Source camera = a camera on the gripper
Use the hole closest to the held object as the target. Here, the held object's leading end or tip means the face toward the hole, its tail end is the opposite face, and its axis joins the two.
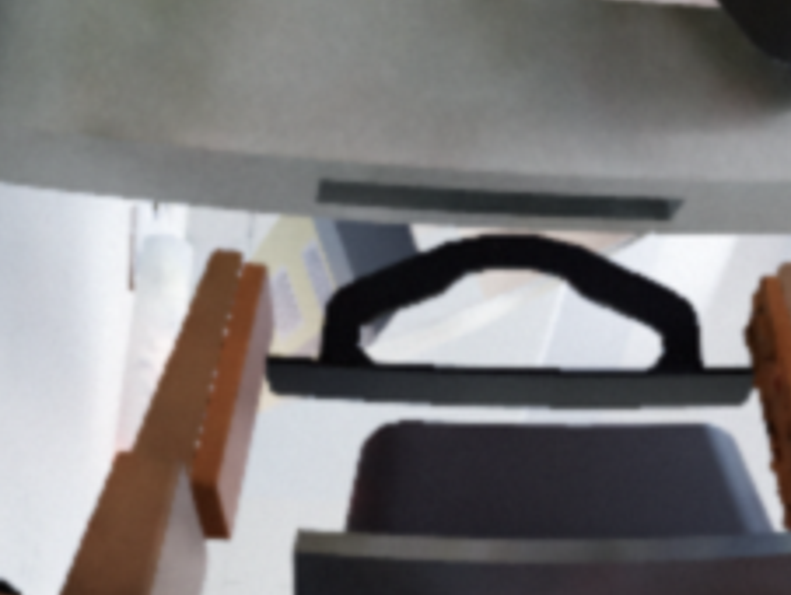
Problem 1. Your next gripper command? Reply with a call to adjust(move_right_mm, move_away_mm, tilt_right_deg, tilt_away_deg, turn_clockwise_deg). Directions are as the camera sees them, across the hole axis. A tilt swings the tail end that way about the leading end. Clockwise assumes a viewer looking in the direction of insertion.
adjust(-0.8, 6.0, 4, 8, 11)
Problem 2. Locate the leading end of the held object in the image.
(513, 236)
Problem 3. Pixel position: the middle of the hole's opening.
(504, 203)
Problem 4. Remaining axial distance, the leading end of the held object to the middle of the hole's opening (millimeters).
8.7 mm
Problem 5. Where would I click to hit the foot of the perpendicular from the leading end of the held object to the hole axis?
(508, 255)
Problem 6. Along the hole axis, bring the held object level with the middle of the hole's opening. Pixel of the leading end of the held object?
(508, 183)
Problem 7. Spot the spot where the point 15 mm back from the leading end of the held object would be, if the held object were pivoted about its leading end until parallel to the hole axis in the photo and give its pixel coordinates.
(521, 334)
